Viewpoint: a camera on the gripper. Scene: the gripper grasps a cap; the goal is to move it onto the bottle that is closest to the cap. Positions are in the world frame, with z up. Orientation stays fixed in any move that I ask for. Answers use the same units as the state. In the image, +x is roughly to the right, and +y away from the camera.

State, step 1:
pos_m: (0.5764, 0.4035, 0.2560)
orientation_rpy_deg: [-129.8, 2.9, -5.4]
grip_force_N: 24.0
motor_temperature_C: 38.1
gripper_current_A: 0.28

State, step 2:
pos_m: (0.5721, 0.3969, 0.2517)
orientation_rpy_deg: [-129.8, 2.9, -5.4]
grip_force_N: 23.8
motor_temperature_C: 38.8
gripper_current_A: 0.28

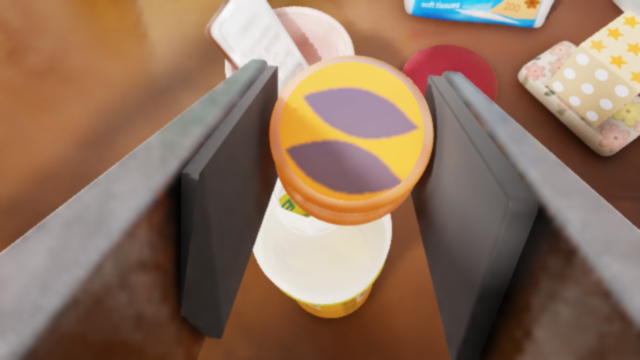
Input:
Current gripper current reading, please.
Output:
0.28 A
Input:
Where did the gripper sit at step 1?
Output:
(0.5764, 0.4035, 0.2560)
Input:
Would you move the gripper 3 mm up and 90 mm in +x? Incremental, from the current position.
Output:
(0.0900, 0.0000, 0.0030)
